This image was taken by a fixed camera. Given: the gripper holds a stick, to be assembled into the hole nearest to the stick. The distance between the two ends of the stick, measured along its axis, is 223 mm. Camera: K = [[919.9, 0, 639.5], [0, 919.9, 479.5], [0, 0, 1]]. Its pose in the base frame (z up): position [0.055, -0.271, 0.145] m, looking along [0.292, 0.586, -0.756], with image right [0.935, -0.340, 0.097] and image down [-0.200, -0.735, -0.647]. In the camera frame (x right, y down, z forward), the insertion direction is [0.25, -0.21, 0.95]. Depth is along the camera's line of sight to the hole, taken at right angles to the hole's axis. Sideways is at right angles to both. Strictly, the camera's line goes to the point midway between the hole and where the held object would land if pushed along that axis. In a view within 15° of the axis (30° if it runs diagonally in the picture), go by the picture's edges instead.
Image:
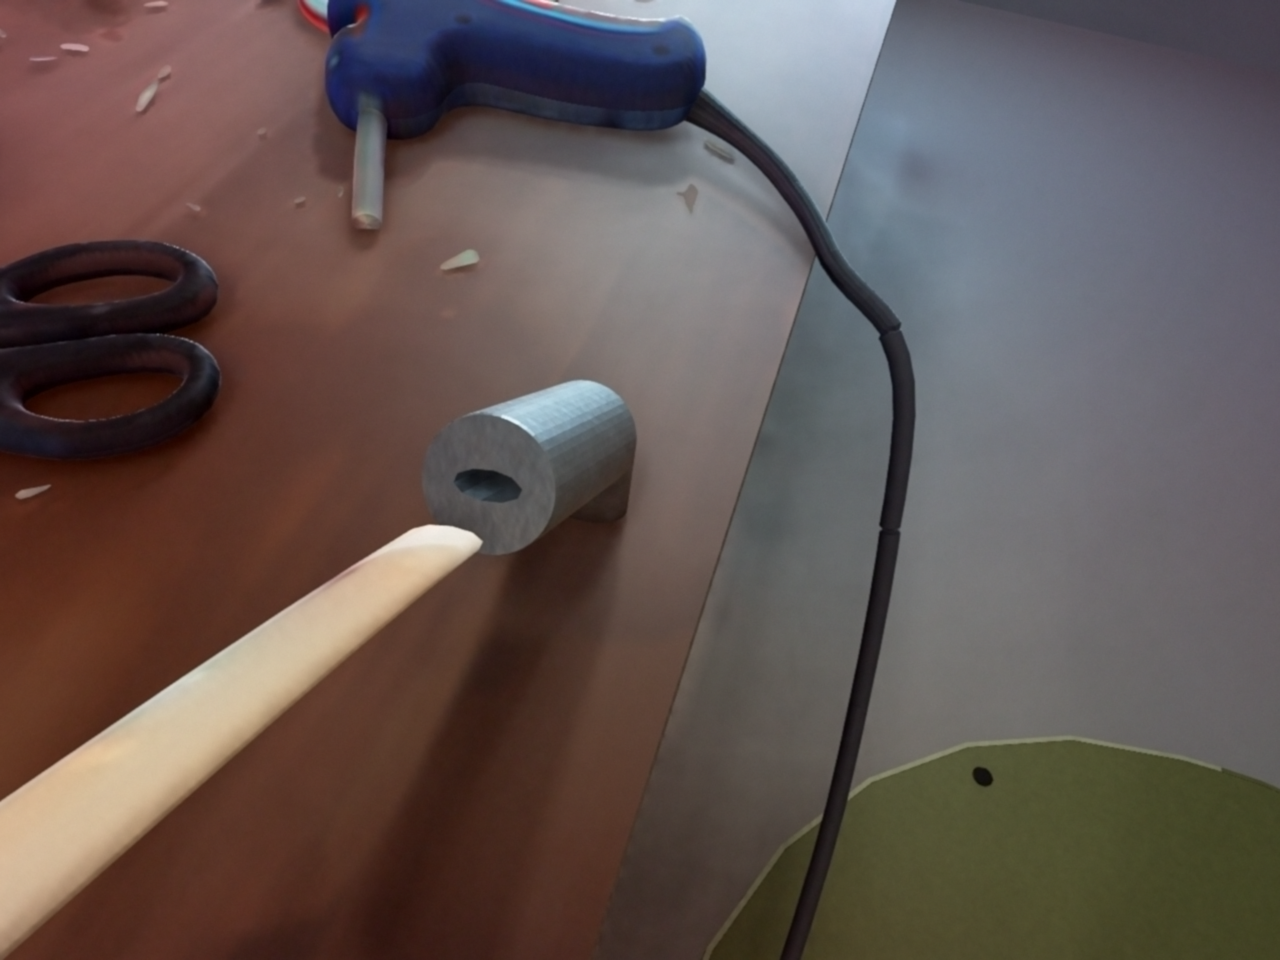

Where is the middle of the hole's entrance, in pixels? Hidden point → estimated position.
(487, 485)
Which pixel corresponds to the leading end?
(448, 537)
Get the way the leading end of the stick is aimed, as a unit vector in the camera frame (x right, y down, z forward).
[0.27, -0.26, 0.93]
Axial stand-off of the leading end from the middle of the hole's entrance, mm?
16.2 mm
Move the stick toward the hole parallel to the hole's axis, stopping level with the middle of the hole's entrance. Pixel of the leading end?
(498, 507)
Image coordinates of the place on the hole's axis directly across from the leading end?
(435, 512)
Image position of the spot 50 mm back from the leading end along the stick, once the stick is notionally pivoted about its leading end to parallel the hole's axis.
(153, 712)
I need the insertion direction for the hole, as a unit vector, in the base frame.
[0.55, 0.62, -0.56]
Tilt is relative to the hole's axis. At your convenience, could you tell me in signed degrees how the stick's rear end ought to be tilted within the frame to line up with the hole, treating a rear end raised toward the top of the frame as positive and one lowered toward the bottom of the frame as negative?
+2°
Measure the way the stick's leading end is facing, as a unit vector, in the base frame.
[0.58, 0.64, -0.50]
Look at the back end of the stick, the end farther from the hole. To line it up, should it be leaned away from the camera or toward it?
Toward it
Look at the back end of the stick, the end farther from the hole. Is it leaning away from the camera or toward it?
Away
